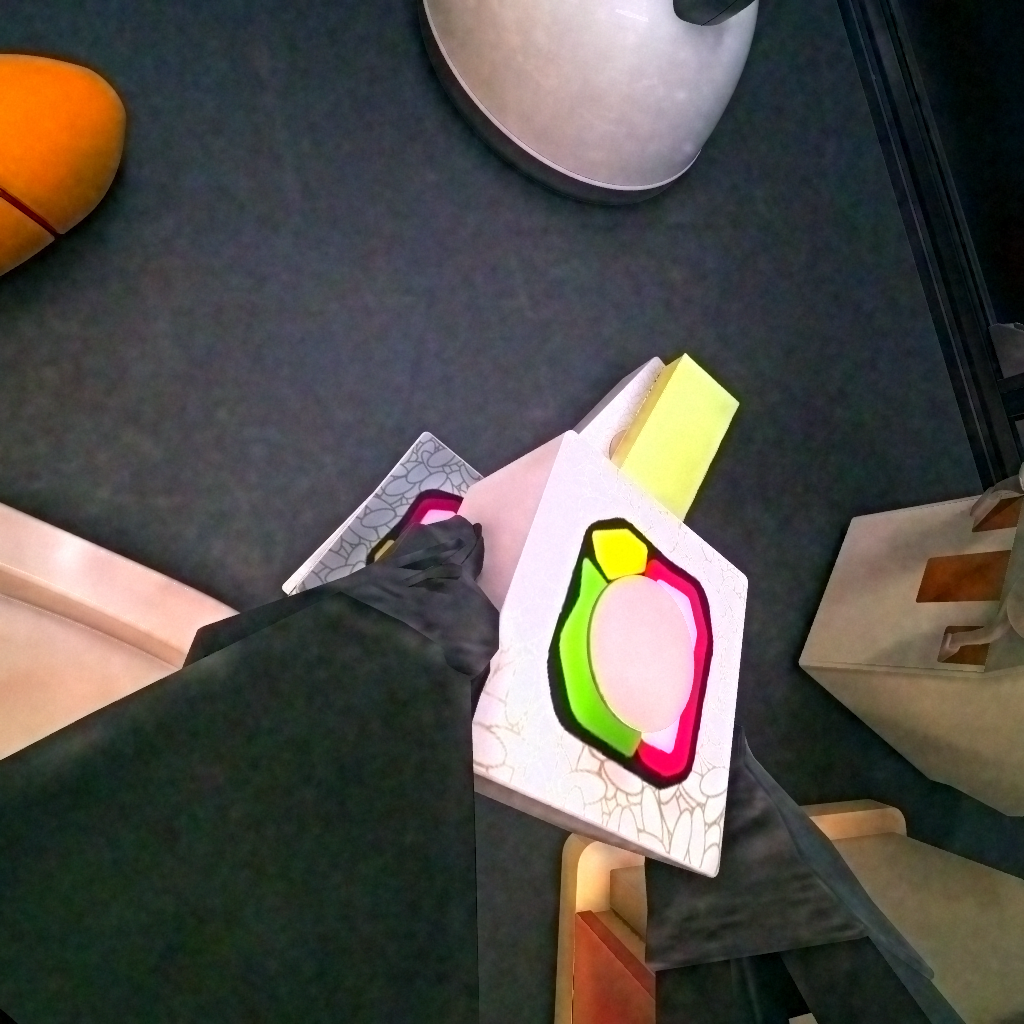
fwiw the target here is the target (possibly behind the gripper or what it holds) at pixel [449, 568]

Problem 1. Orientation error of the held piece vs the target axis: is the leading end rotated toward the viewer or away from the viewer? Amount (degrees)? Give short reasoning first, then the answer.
Leading end at (519, 653)
20 mm back along its center line: (619, 645)
If it were straight, that would be at (588, 669)
The difference has a component of 34.4 px away from the viewer
At about 7.47 px/mm, that's 34.4 / 7.47 = 4.6 mm
Its tail end leans asin(4.6 / 20) = 13° that way, so its leading end points toward the viewer
Answer: 13 deg toward
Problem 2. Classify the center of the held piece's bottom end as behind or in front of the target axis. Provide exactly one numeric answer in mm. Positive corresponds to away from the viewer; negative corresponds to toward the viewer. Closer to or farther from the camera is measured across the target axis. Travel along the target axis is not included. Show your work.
Leading end at (519, 653), target at (449, 568)
Gap along the axis ≈ 19.0 mm
Pushed straight on, it lands at (478, 644)
Its miss has a component of 30.7 px away from the viewer
Scale that way ≈ 5.31 px/mm
Offset = 30.7 / 5.31 = 5.8 mm
Answer: 5.8
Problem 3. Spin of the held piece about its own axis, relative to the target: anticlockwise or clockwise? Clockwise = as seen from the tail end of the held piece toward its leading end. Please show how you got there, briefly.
Across its leading end, its midline runs from (474, 791) to (554, 546)
Matched to the target, that would run from (458, 782) to (565, 555)
So it's rolled about 8° anticlockwise
Answer: Anticlockwise
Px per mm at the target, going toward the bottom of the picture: 5.5
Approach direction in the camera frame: [-0.38, 0.16, 0.91]
